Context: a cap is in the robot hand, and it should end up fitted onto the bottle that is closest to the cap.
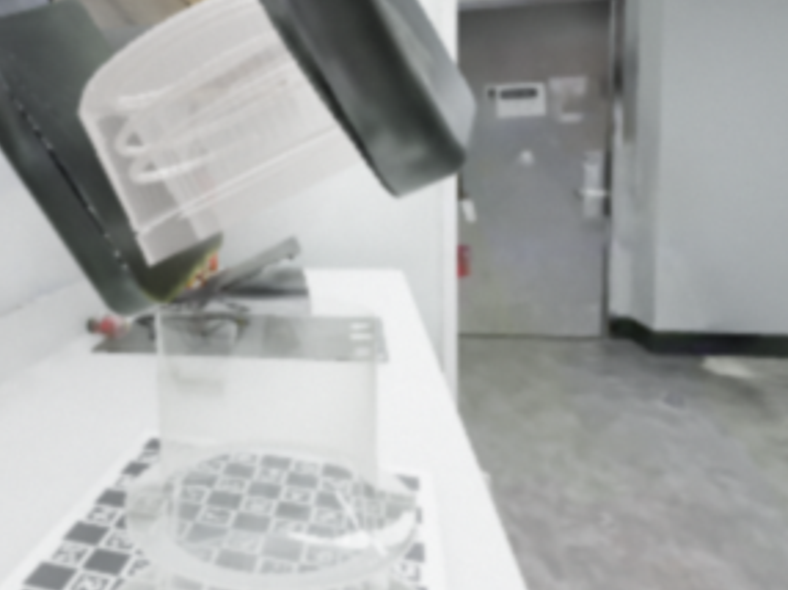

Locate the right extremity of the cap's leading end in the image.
(406, 139)

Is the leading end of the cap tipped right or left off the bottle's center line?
right

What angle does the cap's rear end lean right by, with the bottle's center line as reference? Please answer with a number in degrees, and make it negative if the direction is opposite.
-25

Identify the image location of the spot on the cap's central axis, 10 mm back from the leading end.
(235, 122)

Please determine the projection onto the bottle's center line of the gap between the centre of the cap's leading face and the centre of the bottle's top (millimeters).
30.4

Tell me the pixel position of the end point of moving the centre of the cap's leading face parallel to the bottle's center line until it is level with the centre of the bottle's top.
(280, 471)

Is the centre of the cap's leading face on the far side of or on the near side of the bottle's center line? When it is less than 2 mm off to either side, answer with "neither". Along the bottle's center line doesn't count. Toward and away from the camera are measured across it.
far side

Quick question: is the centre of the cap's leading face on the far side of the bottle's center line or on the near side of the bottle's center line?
far side

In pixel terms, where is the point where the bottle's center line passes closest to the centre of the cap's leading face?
(261, 205)

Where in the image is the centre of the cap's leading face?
(276, 203)

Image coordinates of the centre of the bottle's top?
(267, 482)

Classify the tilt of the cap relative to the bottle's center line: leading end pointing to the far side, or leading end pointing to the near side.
near side

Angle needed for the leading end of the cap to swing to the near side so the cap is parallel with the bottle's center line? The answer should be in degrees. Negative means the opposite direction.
-3

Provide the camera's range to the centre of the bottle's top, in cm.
8.2 cm

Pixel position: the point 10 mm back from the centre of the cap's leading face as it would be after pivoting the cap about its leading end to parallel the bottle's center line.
(274, 111)

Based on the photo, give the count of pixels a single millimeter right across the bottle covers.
9.2
